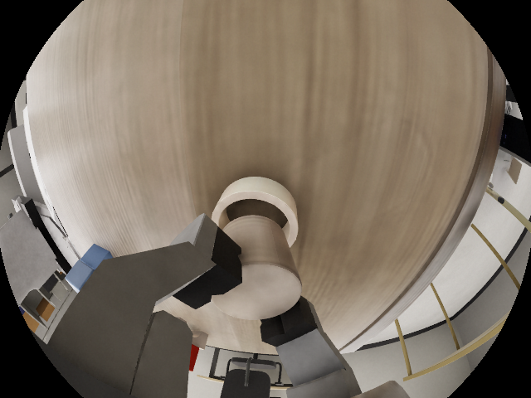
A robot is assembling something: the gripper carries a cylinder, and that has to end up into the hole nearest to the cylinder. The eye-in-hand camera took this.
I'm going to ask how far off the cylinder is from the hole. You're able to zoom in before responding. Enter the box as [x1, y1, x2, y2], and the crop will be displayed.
[150, 160, 340, 350]
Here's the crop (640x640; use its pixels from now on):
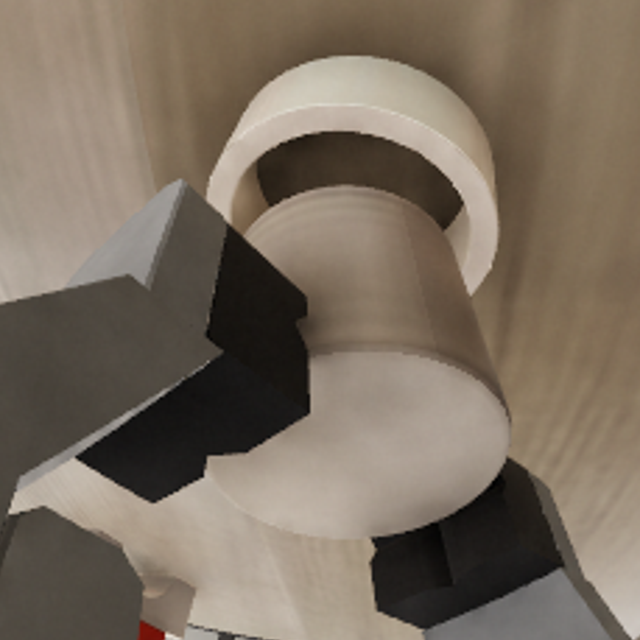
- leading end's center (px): (344,284)

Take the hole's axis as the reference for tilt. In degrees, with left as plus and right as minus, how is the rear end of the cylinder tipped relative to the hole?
-9°

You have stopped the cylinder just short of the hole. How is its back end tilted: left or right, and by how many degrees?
Right, 9°
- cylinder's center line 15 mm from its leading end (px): (350,363)

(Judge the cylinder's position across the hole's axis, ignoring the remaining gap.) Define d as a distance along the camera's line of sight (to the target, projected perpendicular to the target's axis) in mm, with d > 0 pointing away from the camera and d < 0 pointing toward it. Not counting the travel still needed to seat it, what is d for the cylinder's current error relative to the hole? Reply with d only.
1.9

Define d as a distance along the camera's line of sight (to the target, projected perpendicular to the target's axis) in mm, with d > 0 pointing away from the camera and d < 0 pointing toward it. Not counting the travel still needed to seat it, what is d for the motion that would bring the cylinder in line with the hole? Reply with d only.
-1.9
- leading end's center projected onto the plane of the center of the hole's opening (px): (351,247)

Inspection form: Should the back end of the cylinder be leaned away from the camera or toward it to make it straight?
The back end should be leaned 10° away from the camera.

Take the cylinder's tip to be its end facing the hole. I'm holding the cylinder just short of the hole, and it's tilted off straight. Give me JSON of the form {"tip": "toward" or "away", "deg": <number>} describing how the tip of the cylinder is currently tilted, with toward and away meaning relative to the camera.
{"tip": "away", "deg": 10}
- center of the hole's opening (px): (348,236)
